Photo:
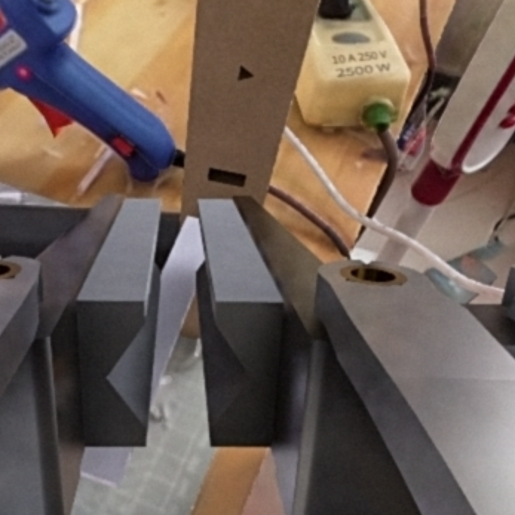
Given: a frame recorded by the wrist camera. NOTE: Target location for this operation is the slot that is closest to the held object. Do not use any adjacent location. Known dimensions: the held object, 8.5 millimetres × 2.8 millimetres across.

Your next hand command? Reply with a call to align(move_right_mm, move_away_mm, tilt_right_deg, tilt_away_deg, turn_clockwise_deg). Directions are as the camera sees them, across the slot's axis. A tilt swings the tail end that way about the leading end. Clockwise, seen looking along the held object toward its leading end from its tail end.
align(2.7, 4.0, 6, 4, 2)
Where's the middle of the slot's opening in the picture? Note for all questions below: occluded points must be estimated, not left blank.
[226, 177]
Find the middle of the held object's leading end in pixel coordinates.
[203, 223]
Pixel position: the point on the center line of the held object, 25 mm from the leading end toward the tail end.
[170, 301]
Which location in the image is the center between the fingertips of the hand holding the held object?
[178, 244]
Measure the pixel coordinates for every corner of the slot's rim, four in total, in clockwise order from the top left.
[208, 167], [246, 175], [243, 187], [206, 179]
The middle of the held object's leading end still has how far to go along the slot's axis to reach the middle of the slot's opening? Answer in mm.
20.6 mm
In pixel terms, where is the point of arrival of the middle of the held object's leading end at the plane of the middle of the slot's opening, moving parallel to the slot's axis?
[218, 164]
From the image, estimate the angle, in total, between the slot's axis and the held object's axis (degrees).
7
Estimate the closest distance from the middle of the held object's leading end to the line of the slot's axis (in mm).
4.8
